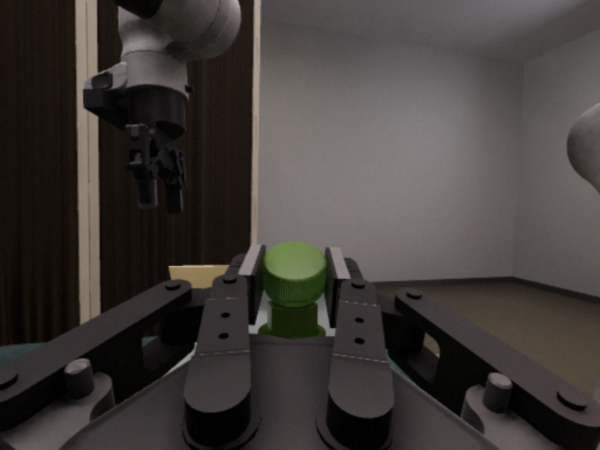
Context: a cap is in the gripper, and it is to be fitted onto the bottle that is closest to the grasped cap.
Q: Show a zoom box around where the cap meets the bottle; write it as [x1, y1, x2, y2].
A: [230, 210, 350, 330]
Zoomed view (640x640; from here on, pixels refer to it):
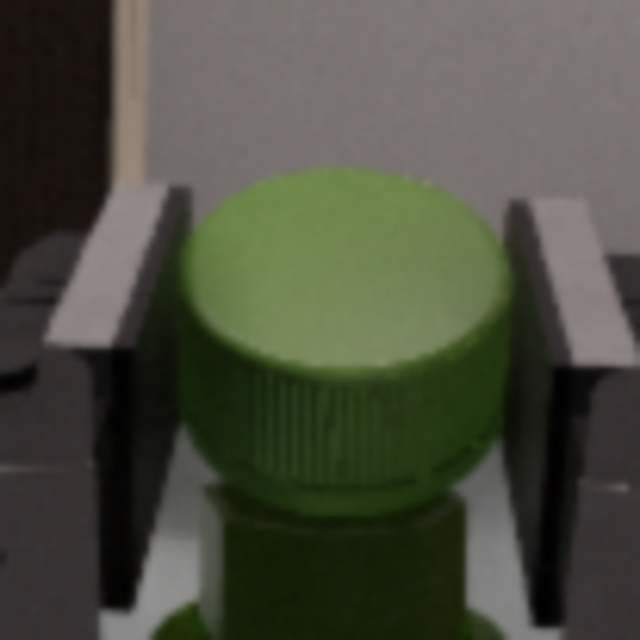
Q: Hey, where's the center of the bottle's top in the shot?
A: [333, 494]
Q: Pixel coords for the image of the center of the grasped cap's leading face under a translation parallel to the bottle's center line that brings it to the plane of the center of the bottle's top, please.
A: [339, 495]
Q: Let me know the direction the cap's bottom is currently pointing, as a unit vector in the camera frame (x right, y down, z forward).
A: [-0.03, 0.83, 0.55]
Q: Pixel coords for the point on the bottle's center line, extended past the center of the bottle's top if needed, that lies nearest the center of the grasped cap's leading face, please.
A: [336, 392]
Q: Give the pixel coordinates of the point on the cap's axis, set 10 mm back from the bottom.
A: [344, 311]
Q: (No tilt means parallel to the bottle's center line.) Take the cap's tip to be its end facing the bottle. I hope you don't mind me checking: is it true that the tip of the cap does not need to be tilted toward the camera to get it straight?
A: No
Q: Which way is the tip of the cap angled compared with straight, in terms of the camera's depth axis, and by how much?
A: Away from the camera, 31°
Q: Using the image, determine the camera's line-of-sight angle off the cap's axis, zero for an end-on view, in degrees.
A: 46
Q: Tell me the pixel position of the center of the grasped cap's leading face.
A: [341, 393]
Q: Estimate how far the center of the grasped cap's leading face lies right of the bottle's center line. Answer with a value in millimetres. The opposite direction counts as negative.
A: 1
